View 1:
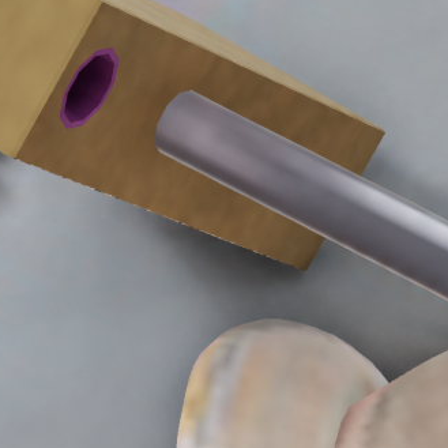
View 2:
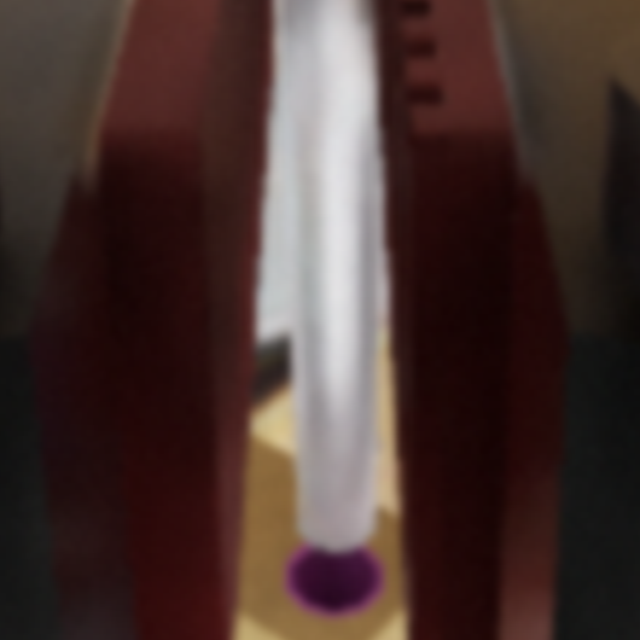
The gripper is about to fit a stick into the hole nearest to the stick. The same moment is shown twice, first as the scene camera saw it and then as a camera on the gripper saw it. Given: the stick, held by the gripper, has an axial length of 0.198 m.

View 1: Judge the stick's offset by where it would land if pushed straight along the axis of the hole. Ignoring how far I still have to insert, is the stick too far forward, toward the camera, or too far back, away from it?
It's too far forward.
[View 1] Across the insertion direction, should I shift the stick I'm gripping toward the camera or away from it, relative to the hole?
I should shift it away from the camera.
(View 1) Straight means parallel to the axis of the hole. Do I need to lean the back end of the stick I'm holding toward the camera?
No.
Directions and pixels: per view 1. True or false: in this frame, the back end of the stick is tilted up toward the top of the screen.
True
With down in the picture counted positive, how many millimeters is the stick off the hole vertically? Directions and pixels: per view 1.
-1.6 mm
